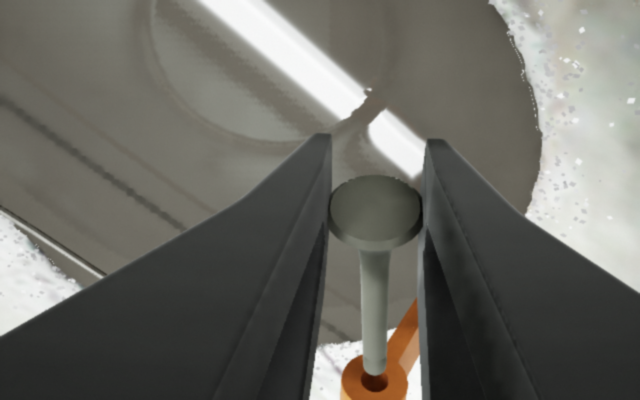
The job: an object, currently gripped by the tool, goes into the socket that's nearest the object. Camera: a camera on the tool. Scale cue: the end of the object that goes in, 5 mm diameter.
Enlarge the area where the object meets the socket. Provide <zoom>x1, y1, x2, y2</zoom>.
<zoom>270, 190, 480, 400</zoom>
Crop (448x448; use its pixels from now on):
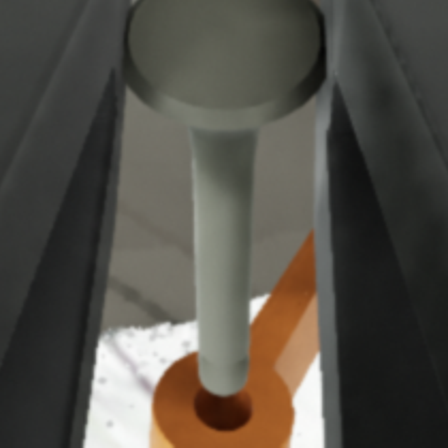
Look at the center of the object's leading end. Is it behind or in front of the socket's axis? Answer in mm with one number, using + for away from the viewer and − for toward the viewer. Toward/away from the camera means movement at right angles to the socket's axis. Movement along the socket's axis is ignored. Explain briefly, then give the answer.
Leading end at [223, 373], socket at [223, 405]
Gap along the axis ≈ 6.0 mm
Pushed straight in, it lands at [219, 409]
Its miss has a component of 4.4 px toward the viewer
Scale that way ≈ 8.39 px/mm
Offset = 4.4 / 8.39 = 0.5 mm
=> -0.5
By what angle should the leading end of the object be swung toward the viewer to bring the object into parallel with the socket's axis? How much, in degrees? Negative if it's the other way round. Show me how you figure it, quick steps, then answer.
Leading end at [223, 373]
30 mm back along its center line: [223, 194]
If it were straight, that would be at [249, 161]
The difference has a component of 33.4 px toward the viewer
At about 8.7 px/mm, that's 33.4 / 8.7 = 3.8 mm
Its tail end leans asin(3.8 / 30) = 7° that way, so its leading end points away from the viewer
=> 7
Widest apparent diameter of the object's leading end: 50 px
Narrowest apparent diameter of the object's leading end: 45 px
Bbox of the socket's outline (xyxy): [193, 381, 253, 431]
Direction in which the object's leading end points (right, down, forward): [0.06, 0.67, 0.74]
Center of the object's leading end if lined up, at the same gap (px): [228, 369]
